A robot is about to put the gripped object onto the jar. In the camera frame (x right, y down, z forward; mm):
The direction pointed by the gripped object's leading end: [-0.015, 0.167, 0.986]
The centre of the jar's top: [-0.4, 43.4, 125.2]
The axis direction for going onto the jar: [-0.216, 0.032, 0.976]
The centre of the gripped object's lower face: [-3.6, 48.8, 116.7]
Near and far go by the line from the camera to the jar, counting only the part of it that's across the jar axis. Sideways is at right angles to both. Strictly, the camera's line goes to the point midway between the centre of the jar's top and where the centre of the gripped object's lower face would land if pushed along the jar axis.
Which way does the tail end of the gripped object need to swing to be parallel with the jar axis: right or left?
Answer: right

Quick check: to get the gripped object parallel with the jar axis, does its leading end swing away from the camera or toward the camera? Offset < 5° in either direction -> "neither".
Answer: toward

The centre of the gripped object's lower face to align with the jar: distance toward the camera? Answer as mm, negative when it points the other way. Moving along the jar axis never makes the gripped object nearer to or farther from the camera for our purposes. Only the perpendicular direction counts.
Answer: 2

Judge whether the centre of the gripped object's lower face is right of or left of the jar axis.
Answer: left
